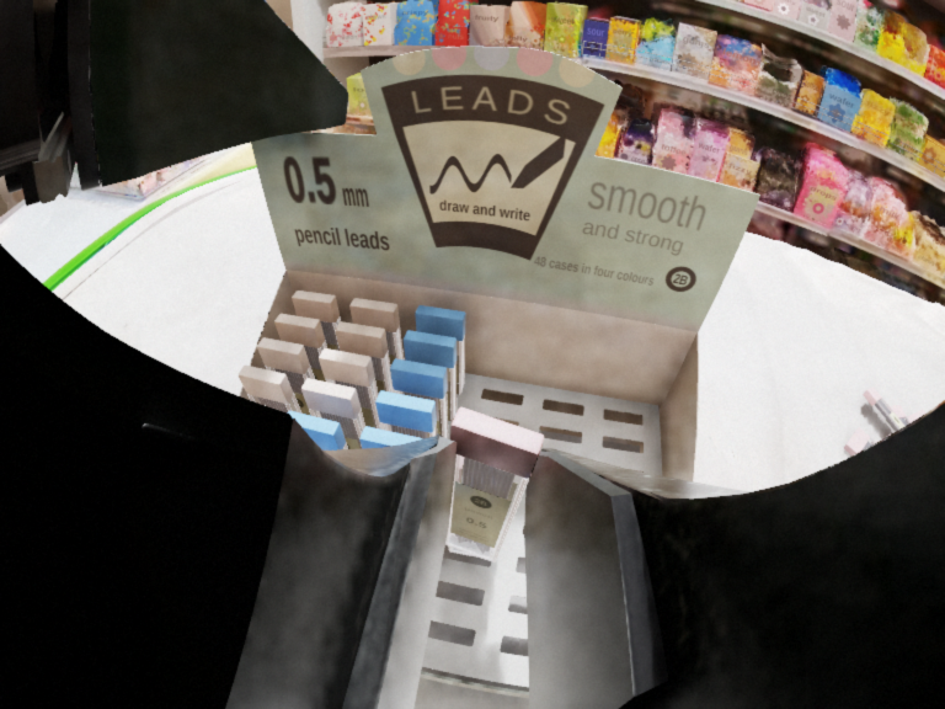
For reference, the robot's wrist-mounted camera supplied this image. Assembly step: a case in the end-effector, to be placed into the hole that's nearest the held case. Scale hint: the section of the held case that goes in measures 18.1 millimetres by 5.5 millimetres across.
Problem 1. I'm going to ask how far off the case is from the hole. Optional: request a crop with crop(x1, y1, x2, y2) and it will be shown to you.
crop(390, 450, 530, 590)
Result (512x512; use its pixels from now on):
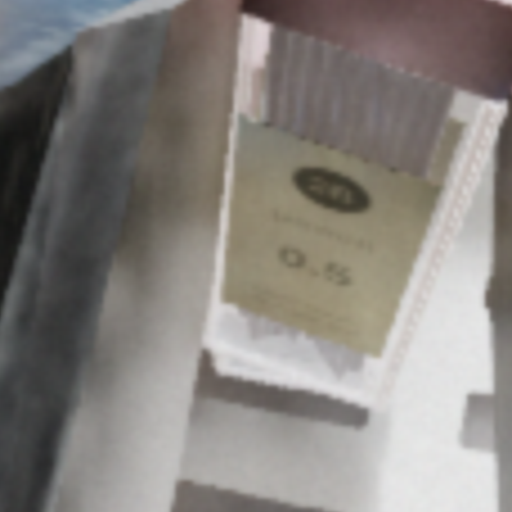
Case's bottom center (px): (298, 355)
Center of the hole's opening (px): (277, 383)
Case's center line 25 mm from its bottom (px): (321, 256)
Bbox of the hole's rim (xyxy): [181, 339, 374, 426]
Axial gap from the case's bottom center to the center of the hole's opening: 0.36 cm
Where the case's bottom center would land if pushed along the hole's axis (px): (298, 368)
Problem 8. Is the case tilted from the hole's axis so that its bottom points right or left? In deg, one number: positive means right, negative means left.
-3
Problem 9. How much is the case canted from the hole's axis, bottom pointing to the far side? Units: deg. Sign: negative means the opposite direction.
1
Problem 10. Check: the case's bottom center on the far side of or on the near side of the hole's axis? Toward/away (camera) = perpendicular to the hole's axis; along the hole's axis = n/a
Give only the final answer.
Far side
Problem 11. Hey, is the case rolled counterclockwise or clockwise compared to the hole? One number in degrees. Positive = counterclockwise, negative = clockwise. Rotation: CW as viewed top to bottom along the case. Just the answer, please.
-8
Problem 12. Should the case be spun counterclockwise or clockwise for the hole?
Counterclockwise
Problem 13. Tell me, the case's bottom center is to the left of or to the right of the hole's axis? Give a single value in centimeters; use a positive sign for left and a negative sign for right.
-0.18
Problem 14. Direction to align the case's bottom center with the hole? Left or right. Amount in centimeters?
0.18 cm left
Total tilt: 3 degrees
